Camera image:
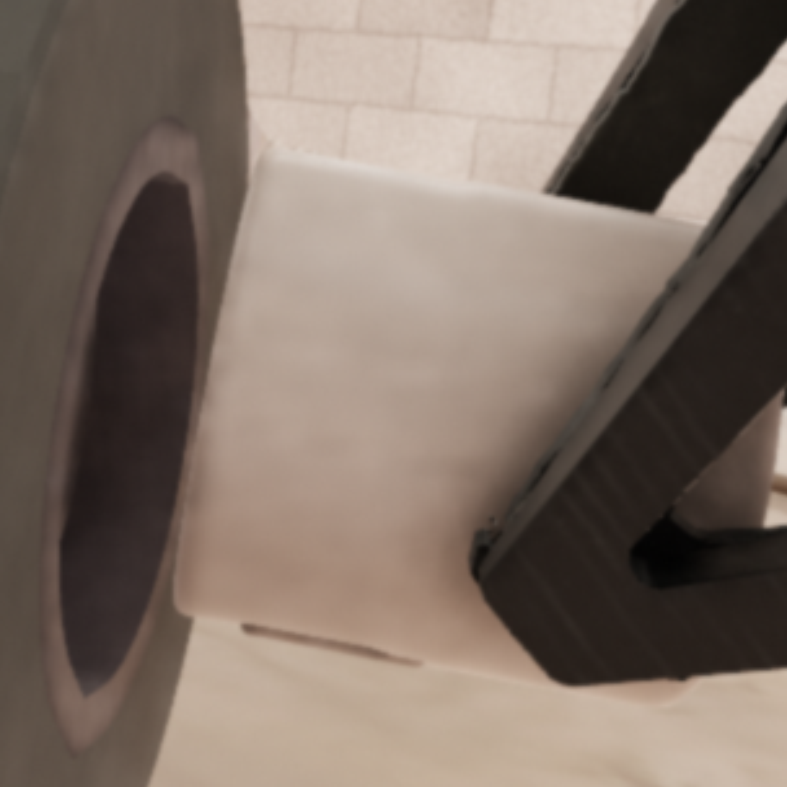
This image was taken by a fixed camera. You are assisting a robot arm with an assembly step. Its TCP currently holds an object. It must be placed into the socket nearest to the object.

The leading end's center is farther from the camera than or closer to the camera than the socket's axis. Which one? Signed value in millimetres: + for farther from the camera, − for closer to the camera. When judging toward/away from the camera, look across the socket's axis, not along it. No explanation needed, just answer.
6.4

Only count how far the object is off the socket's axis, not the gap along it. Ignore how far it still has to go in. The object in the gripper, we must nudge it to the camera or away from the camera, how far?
To the camera, 6.4 mm.

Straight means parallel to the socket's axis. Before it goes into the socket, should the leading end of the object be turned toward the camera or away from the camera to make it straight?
away

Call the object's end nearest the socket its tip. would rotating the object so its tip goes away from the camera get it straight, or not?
yes
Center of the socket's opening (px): (138, 428)
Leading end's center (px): (217, 377)
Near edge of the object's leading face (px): (207, 372)
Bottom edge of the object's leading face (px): (172, 610)
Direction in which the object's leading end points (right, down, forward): [-0.98, -0.19, 0.01]
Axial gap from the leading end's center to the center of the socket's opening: 4.9 mm
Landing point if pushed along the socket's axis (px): (163, 370)
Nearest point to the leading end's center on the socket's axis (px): (195, 436)
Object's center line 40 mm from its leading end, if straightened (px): (680, 440)
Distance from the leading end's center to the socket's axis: 8.3 mm
